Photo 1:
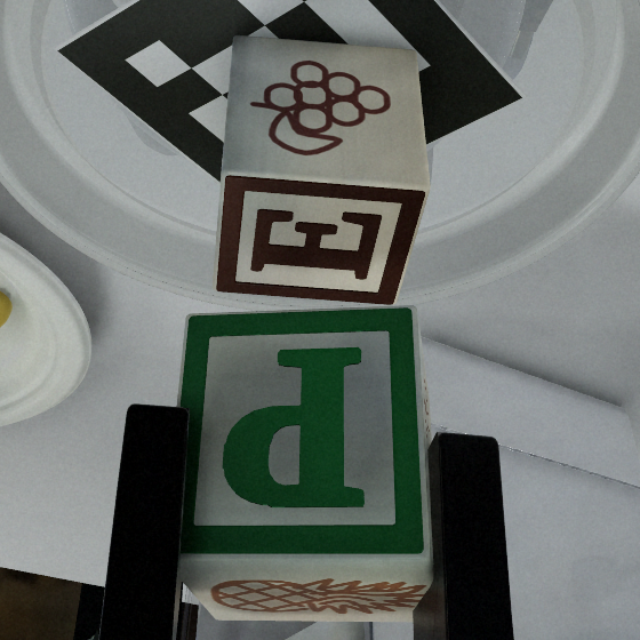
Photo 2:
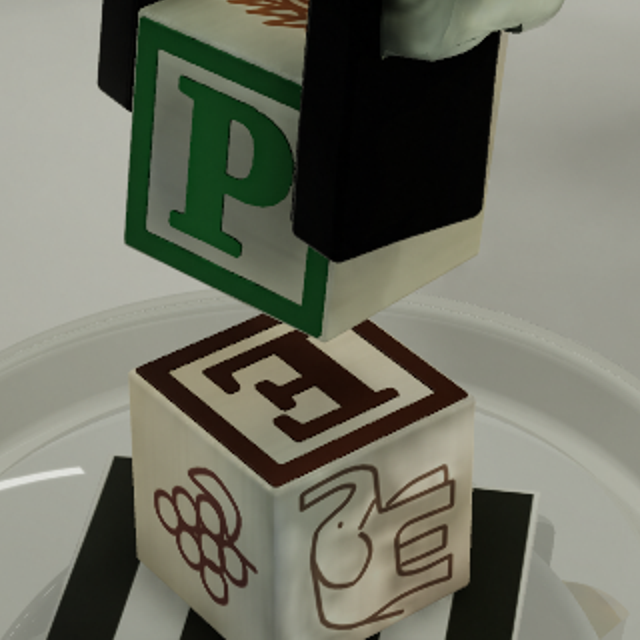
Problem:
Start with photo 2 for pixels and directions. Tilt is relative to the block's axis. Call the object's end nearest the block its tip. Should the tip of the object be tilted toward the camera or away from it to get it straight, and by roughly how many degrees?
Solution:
Away from the camera, 4°
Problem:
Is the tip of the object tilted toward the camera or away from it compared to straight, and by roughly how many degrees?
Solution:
Toward the camera, 4°
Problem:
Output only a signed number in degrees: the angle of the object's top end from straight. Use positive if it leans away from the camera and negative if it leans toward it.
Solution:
4
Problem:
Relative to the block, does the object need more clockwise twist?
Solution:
Yes.
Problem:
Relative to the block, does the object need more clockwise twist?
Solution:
Yes.
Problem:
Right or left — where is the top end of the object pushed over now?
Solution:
It is pushed over to the right.
